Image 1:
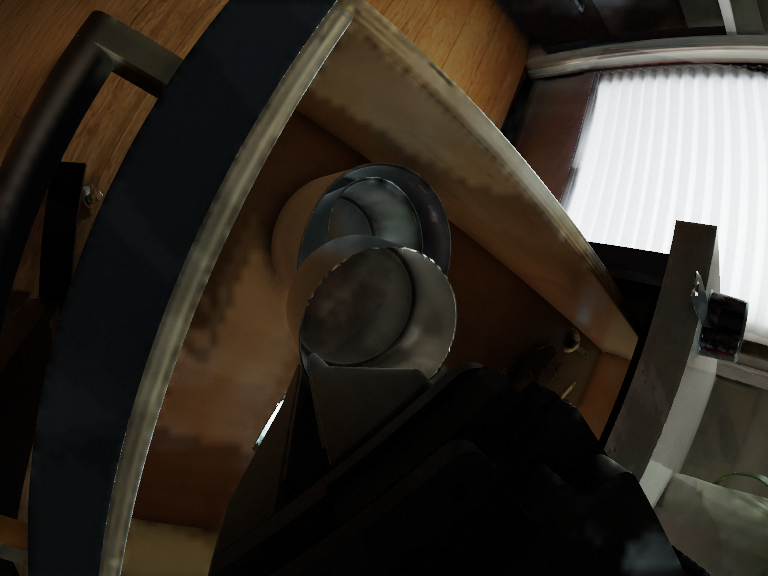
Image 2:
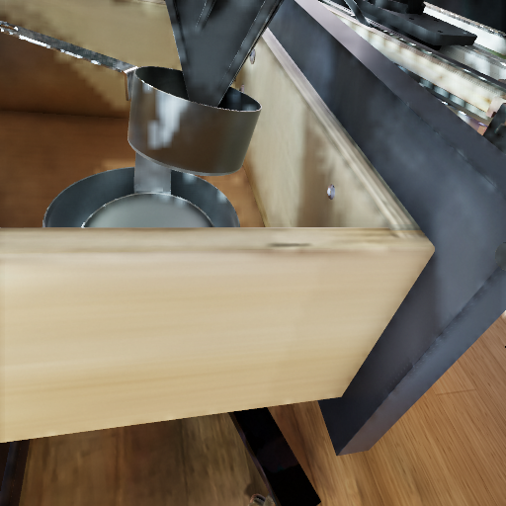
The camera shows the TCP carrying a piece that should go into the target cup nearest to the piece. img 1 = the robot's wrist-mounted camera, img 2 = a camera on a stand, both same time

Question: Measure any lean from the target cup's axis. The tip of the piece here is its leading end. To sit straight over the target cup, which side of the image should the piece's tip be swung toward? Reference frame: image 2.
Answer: Right
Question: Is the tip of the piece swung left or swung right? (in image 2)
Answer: It's swung left.
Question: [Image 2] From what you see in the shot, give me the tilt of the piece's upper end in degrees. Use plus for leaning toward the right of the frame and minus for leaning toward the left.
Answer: 8°
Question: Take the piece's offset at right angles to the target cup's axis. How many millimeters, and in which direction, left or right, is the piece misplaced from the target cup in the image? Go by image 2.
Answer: 14.2 mm, right
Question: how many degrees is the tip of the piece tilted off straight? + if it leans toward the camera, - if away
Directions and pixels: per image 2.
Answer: +10°
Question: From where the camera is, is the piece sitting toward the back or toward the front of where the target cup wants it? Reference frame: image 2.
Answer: back
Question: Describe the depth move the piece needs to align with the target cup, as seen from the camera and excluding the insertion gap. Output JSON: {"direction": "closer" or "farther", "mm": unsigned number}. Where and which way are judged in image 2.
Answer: {"direction": "closer", "mm": 26.3}
